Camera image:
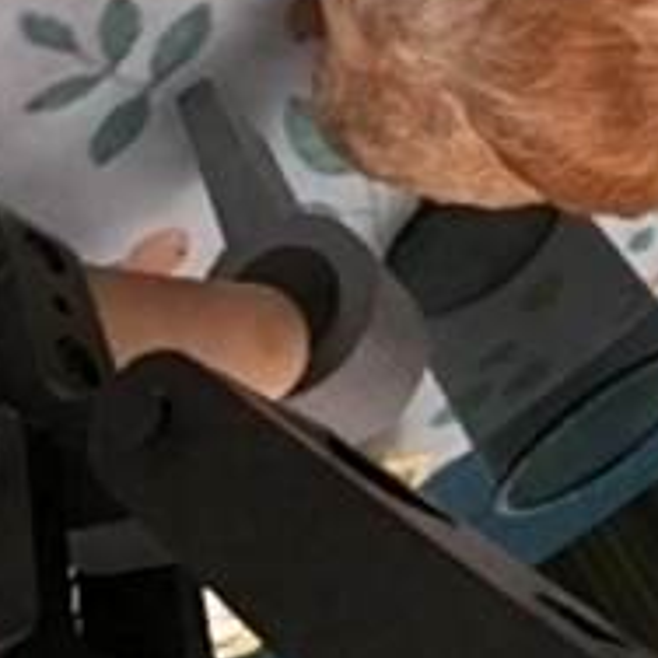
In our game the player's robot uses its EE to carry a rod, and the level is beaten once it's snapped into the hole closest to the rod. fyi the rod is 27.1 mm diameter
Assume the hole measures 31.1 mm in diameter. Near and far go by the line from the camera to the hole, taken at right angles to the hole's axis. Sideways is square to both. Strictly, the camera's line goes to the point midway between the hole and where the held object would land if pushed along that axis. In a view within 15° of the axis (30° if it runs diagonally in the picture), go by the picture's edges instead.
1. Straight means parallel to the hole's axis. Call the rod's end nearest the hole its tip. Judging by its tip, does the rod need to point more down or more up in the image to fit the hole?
down

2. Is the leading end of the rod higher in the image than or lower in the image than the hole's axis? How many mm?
lower, 11 mm

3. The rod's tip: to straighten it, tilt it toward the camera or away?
Toward, by 16.5°.

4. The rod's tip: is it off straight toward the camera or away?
Away, by 16.5°.
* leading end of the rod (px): (252, 345)
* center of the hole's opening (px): (280, 304)
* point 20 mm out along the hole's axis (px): (243, 271)
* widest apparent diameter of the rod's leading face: 121 px
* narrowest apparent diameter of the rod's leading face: 111 px

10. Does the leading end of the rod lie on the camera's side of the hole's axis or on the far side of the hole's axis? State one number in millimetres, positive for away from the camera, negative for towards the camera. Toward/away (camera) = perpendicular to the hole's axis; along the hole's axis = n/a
-9
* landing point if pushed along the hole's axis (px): (271, 360)
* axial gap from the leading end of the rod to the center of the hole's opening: 11 mm
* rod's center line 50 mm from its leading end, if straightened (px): (139, 256)
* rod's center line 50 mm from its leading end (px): (150, 346)
